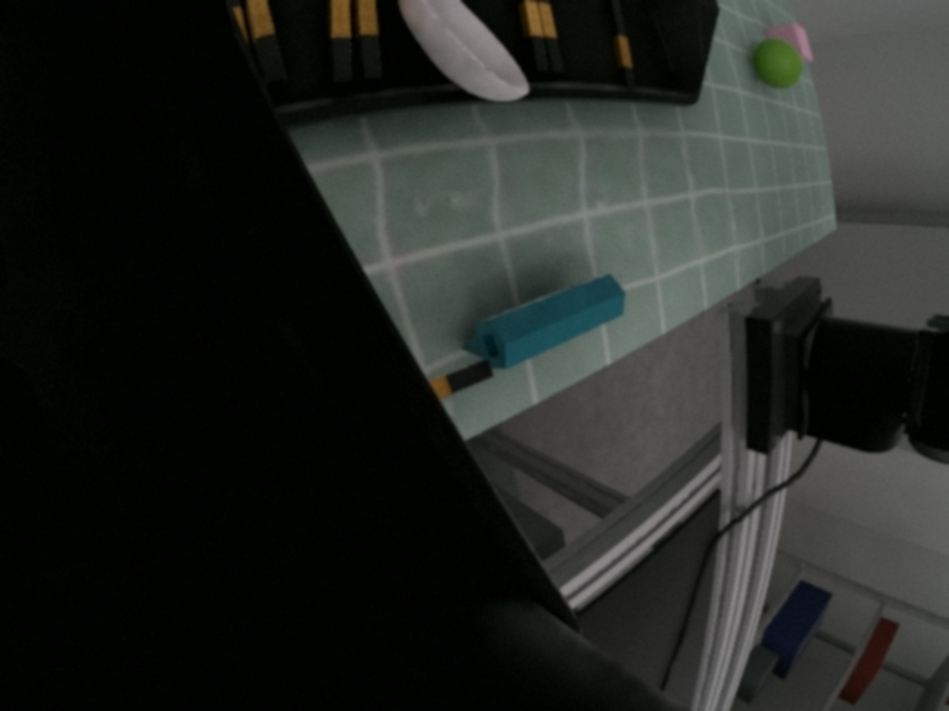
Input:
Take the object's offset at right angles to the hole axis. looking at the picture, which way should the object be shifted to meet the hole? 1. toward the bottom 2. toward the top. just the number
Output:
2

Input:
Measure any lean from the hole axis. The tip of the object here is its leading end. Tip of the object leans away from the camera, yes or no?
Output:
Yes
